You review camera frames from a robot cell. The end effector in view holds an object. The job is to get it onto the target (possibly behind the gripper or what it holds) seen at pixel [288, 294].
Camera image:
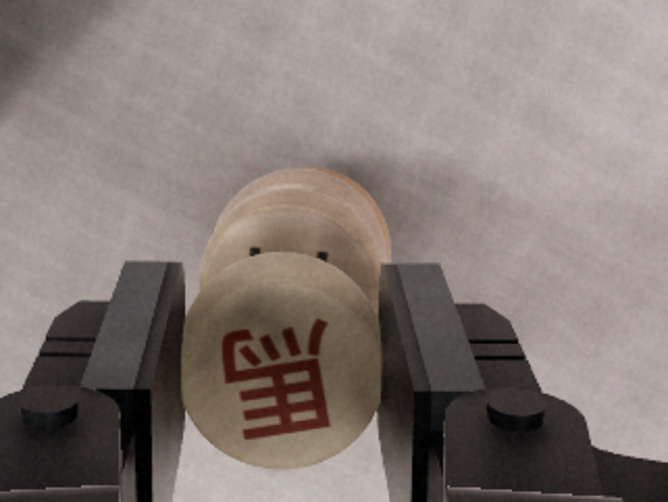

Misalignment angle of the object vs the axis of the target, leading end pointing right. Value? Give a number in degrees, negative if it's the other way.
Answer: -7
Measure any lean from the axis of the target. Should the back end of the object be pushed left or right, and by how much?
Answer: Left, 7°
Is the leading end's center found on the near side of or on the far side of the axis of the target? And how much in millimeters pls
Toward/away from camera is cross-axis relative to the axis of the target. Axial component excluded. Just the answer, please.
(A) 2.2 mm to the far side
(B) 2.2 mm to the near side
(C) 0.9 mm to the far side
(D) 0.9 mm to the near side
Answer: A
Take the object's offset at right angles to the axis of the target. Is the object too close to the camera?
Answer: No.
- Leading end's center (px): [281, 341]
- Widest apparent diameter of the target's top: 185 px
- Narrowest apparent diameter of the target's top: 173 px
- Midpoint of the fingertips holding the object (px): [282, 362]
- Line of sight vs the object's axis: 24°
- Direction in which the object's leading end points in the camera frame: [0.00, -0.24, 0.97]
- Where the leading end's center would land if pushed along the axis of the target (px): [290, 311]
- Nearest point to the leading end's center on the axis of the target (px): [279, 323]
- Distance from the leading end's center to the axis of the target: 2.4 mm
